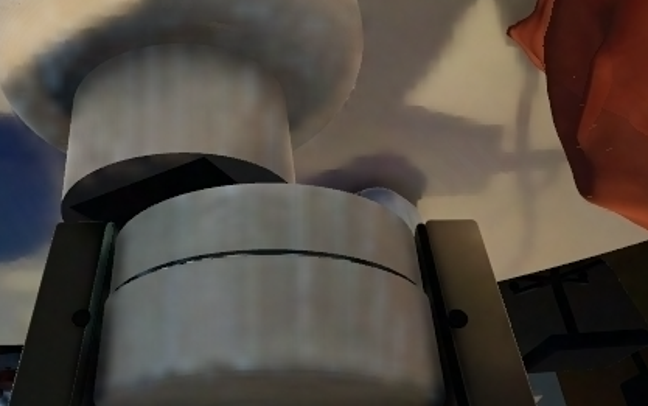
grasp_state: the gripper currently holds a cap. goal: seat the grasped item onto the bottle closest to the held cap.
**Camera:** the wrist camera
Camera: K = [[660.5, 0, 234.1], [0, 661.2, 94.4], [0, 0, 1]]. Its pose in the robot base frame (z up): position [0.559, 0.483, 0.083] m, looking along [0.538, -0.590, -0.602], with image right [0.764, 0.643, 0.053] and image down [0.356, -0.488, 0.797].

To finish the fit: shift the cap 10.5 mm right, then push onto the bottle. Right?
Not yet. That move goes the wrong way. Tilt the cap's rear end 3° right, pivoting on its leading end. Move the cap 10.5 mm left. Then slide it straight on.
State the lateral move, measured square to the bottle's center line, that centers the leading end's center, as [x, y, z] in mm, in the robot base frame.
[-9.0, -5.7, 0.0]
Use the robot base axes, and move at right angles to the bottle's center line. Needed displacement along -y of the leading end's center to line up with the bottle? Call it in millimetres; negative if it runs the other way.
5.7
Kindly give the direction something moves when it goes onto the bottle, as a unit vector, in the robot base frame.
[0.00, 0.00, -1.00]
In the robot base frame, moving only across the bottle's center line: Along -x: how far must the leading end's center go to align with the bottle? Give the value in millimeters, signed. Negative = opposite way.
9.0
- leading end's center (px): [263, 257]
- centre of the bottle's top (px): [181, 215]
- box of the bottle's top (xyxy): [60, 152, 298, 262]
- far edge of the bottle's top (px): [188, 262]
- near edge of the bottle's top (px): [171, 152]
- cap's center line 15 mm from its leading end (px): [267, 380]
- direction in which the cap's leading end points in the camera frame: [0.00, -0.79, 0.61]
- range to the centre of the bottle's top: 8.9 cm
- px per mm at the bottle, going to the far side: 3.5
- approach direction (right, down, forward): [-0.05, -0.80, 0.60]
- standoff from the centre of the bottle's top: 5.9 mm
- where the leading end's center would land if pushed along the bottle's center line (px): [260, 216]
